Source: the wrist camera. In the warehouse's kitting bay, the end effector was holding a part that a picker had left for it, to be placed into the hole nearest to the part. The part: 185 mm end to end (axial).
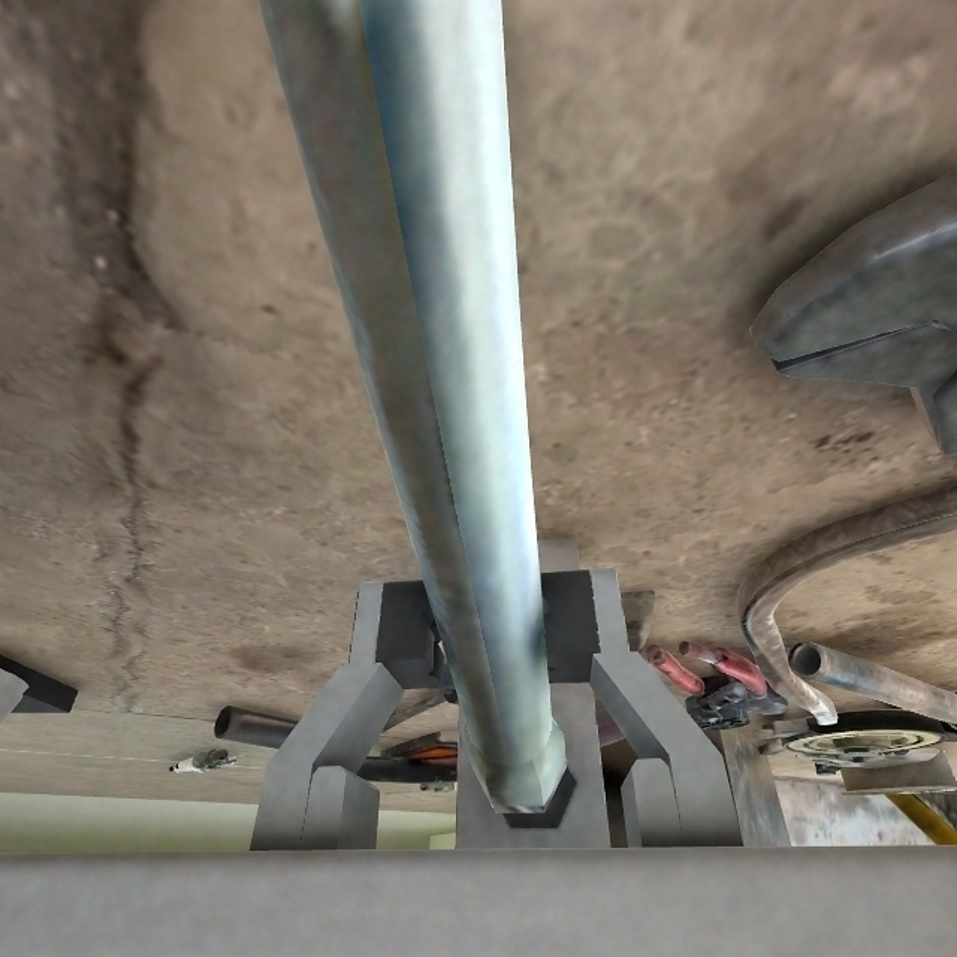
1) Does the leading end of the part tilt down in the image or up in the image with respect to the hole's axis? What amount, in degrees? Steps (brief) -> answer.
Leading end at (519, 769)
50 mm back along its center line: (504, 682)
If it were straight, that would be at (504, 734)
The difference has a component of 53.1 px up in the image
At about 4.64 px/mm, that's 53.1 / 4.64 = 11.4 mm
Its rear end leans asin(11.4 / 50) = 13° that way, so its leading end points down in the image
=> 13° down

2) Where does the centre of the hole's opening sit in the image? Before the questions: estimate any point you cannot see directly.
(530, 779)

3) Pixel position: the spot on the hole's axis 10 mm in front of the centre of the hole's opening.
(529, 775)

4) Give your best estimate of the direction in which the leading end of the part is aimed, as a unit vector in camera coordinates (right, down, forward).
[0.12, 0.75, 0.65]

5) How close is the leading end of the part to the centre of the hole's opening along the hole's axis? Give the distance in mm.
Unclear when looking along the axis: about 19 to 41 mm. A side view would help.

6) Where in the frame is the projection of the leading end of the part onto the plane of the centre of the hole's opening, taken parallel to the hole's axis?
(524, 781)
